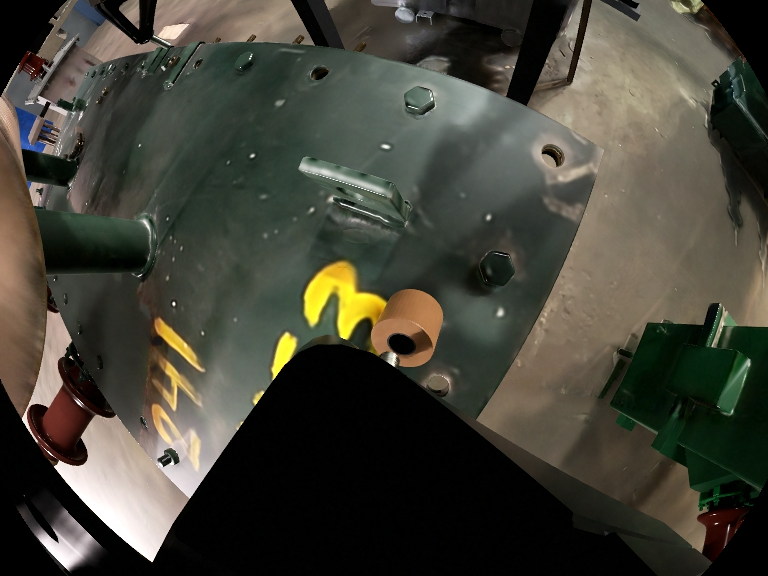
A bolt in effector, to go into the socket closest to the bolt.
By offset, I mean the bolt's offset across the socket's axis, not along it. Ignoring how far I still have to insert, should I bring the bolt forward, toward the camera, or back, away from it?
I should bring it forward.
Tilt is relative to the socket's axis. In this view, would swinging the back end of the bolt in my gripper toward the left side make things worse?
No
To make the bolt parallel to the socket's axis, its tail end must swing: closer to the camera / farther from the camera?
Farther
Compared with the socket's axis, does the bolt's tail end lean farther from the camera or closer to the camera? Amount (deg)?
Closer, 20.2 deg
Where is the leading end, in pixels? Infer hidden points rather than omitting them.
[388, 360]
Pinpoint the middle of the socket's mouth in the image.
[401, 344]
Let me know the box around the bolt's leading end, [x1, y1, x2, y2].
[377, 350, 399, 369]
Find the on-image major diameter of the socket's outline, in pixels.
26 px
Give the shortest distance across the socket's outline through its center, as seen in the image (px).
18 px
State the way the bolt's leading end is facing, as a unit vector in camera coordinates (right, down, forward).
[0.11, -0.27, 0.96]
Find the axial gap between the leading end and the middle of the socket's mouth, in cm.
0.41 cm
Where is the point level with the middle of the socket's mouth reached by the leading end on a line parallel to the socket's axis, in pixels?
[391, 353]
